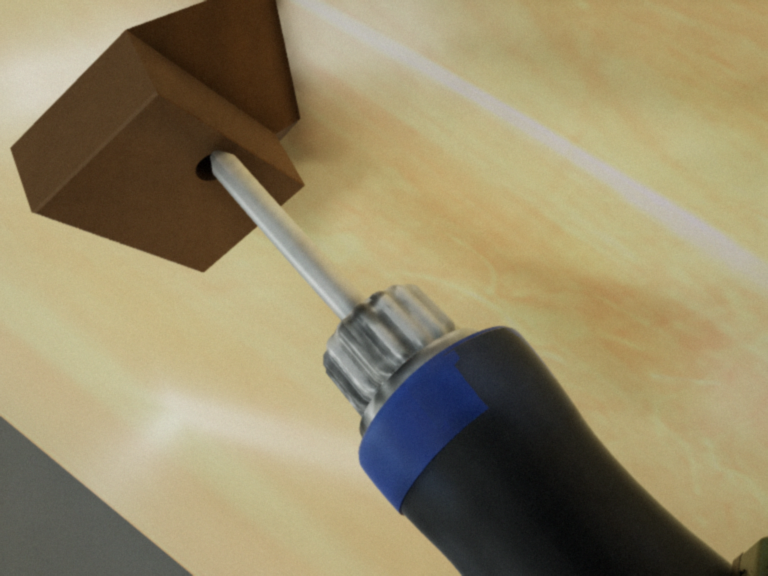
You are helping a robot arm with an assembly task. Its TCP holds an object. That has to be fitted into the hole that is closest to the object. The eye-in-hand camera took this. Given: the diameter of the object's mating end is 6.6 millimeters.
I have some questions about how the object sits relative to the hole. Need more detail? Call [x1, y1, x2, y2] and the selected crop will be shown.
[160, 80, 340, 260]
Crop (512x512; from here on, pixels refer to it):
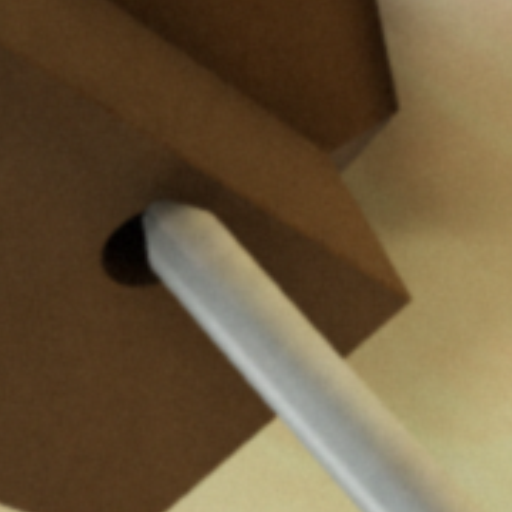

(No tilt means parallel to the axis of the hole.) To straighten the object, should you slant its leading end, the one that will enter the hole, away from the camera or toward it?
toward

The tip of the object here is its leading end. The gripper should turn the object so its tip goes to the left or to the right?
So the tip goes to the right.

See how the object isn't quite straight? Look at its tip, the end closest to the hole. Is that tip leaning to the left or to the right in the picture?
Left

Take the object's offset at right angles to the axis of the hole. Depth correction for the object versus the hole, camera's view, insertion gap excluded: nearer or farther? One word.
farther

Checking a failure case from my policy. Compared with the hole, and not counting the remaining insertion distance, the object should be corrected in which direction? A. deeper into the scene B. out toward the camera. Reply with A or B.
A

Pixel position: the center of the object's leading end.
(160, 214)

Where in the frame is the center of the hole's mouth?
(152, 247)

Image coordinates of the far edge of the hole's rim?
(169, 279)

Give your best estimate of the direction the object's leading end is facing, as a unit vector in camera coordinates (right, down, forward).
[-0.60, -0.67, 0.44]

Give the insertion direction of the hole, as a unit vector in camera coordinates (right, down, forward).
[-0.46, -0.77, 0.44]

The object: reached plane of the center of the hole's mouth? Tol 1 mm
yes

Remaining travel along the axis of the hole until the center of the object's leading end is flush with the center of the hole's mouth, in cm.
0.09 cm

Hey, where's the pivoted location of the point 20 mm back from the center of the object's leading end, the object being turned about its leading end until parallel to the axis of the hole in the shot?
(255, 398)
